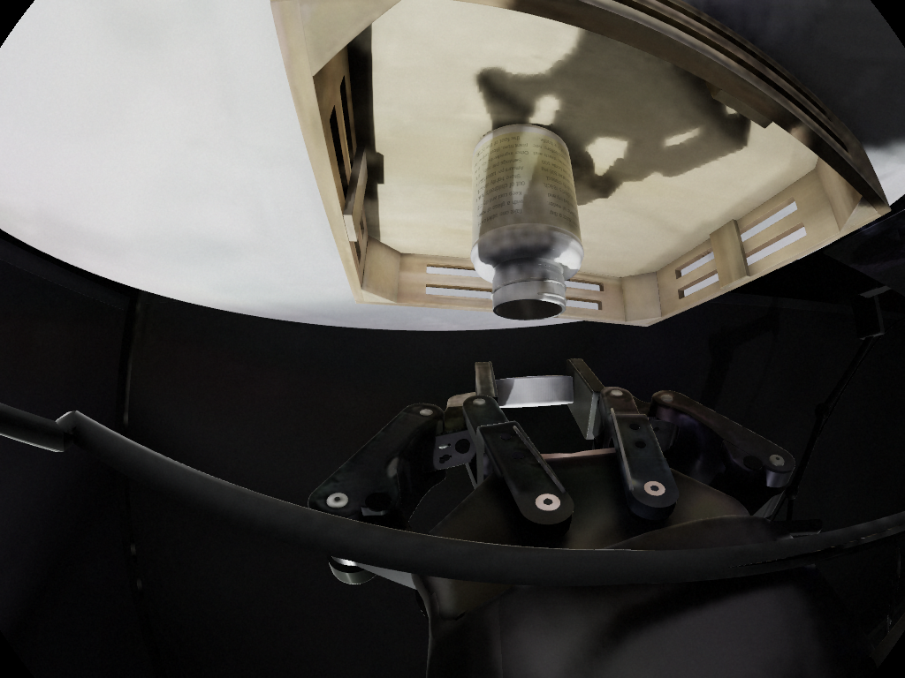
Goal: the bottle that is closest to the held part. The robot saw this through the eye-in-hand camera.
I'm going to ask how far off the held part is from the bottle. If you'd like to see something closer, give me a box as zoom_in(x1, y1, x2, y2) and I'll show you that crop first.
zoom_in(410, 260, 590, 440)
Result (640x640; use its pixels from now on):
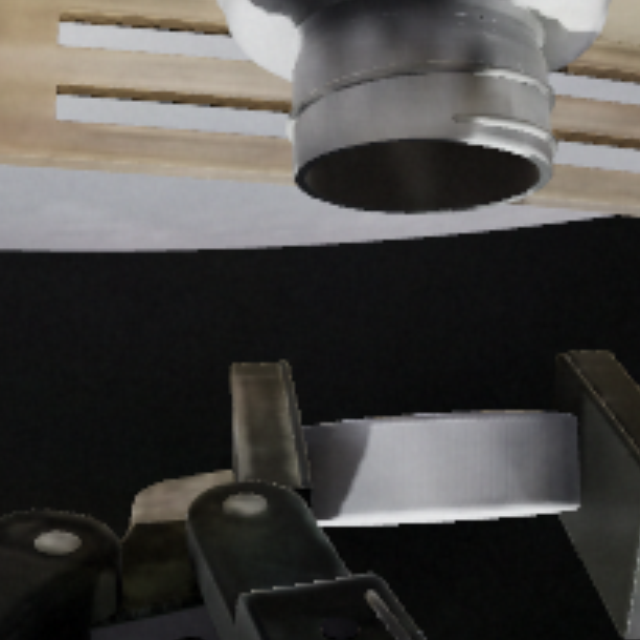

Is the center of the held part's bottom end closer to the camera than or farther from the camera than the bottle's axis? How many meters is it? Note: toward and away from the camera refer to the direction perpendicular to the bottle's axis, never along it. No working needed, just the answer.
0.0021 m farther

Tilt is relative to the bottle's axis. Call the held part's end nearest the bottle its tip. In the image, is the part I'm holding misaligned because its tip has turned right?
No

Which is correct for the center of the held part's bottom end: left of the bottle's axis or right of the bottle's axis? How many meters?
0.0001 m left

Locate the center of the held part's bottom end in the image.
(425, 429)

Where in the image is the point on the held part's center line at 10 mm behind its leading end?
(429, 507)

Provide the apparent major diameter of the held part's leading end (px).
309

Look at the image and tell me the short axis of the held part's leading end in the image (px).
29

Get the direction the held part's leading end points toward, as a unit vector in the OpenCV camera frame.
[-0.03, -0.98, 0.21]

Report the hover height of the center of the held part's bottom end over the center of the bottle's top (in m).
0.0328

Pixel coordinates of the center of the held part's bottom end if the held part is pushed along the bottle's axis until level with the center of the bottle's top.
(422, 184)

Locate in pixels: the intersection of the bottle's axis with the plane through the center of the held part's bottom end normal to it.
(426, 428)

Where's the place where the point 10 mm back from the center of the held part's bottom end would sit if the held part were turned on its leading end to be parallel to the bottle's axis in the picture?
(425, 507)
